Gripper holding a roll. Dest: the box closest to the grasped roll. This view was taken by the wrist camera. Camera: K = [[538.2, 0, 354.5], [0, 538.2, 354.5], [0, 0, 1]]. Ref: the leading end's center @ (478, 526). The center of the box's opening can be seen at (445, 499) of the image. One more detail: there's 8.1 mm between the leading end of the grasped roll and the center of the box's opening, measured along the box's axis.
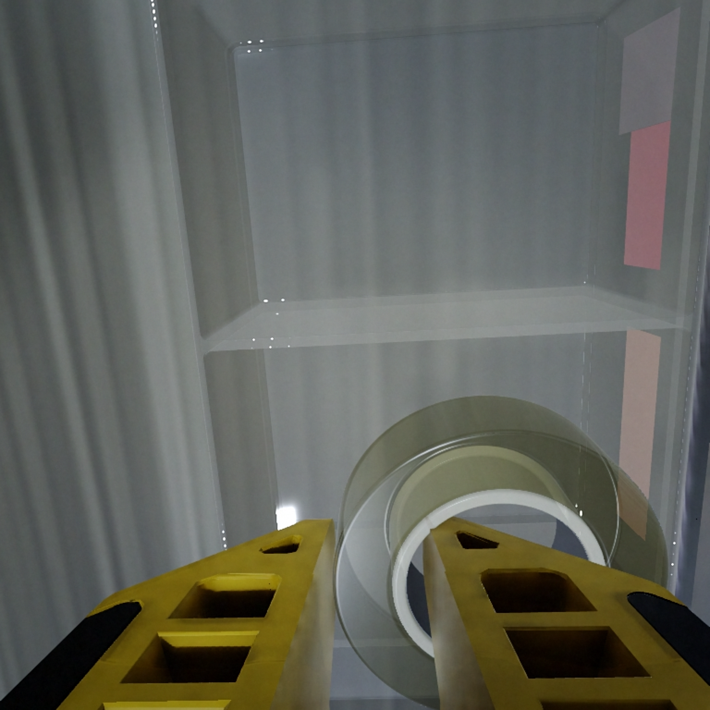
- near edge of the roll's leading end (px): (441, 400)
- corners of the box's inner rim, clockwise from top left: (200, 350), (694, 325), (666, 633), (239, 643)
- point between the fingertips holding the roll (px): (379, 542)
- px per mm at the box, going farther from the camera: 4.4
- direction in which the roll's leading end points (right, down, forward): [0.03, -0.25, 0.97]
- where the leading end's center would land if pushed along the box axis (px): (470, 505)
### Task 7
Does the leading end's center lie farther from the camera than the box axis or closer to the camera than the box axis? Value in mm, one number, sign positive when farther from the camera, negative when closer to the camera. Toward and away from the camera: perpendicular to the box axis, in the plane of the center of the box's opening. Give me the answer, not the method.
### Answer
2.8
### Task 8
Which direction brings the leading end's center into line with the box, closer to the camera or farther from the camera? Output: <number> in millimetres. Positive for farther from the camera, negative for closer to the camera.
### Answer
-2.8
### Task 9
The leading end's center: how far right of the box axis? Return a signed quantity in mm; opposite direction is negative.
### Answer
4.6
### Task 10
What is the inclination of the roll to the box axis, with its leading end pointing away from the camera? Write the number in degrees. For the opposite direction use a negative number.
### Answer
-1
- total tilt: 1 deg
